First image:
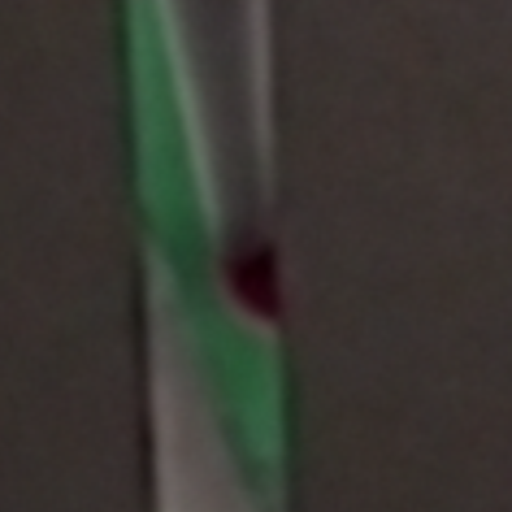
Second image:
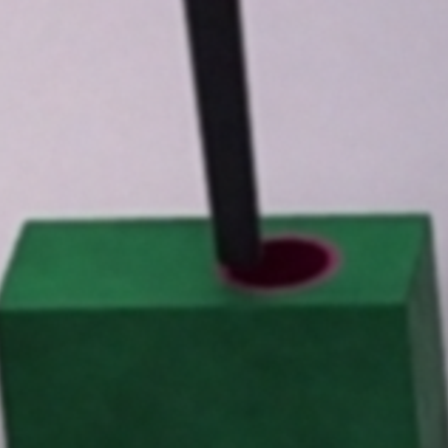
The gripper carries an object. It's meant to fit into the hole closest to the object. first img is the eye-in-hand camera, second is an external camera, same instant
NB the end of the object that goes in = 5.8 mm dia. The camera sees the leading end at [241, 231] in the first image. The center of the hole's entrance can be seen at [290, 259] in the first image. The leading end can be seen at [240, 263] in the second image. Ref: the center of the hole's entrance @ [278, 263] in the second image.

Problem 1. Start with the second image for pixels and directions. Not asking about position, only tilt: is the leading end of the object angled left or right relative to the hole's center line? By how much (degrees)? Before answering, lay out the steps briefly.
Leading end at [240, 263]
30 mm back along its center line: [214, 21]
If it were straight, that would be at [214, 20]
The difference has a component of 0.3 px left
At about 9.18 px/mm, that's 0.3 / 9.18 = 0.0 mm
Its rear end leans asin(0.0 / 30) = 0° that way
Answer: 0 deg
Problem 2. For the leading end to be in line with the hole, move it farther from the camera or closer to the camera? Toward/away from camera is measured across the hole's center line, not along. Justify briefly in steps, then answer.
The second image: leading end at [240, 263], hole at [278, 263]
The first image: leading end at [241, 231], hole at [290, 259]
Let g be the gap along the axis, d the offset away from the second image's camera, and s the offset to the right in the second image
s ≈ -4.2 mm
In the second image it looks 0.4 mm out along the axis: 0.89 g + 0.45 d = 0.4
In the first image it looks -4.4 mm across the axis (right is positive): 0.82 d + 0.57 s = -4.4
Solving: g = 1.7 mm, d = -2.4 mm
Answer: farther
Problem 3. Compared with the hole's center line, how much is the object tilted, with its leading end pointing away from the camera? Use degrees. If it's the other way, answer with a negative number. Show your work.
If it were straight, the object would be seen about 63° from end-on
It's seen about 62° from end-on
Its rear end leans 63 - 62 = 1° closer to the camera, so its leading end points farther from the camera
Answer: 1
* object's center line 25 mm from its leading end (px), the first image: [233, 155]
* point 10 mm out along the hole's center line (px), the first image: [290, 230]
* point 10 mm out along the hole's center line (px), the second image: [270, 183]
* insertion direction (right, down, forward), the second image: [0.11, 0.89, 0.45]
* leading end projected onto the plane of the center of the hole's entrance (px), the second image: [241, 276]
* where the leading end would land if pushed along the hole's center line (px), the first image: [242, 236]
